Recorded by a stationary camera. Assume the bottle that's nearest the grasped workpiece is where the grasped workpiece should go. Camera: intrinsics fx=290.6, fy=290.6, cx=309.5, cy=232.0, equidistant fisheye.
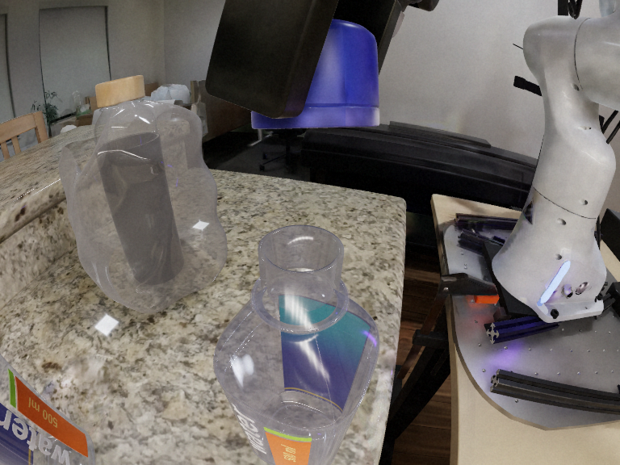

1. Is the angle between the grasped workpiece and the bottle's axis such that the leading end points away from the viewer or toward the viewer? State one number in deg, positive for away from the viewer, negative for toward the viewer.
-10
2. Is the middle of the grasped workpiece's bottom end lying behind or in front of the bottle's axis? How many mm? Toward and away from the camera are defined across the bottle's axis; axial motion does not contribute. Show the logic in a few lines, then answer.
Leading end at x=315, y=125, bottle at x=301, y=247
Gap along the axis ≈ 35.0 mm
Pushed straight on, it lands at x=310, y=243
Its miss has a component of 3.8 px away from the viewer
Scale that way ≈ 1.97 px/mm
Offset = 3.8 / 1.97 = 1.9 mm
=> 1.9 mm behind
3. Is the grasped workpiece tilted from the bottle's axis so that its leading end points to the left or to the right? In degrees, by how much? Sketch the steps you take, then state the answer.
Leading end at x=315, y=125
10 mm back along its center line: x=314, y=84
If it were straight, that would be at x=317, y=84
The difference has a component of 2.7 px to the left
At about 4.24 px/mm, that's 2.7 / 4.24 = 0.6 mm
Its upper end leans asin(0.6 / 10) = 3° that way, so its leading end points to the right
=> 3 degrees right
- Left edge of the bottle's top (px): x=257, y=245
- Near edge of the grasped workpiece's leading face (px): x=316, y=128
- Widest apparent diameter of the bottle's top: 87 px
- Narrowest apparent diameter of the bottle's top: 51 px
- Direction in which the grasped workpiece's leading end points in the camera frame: [0.03, 0.92, 0.39]
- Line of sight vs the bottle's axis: 54 degrees
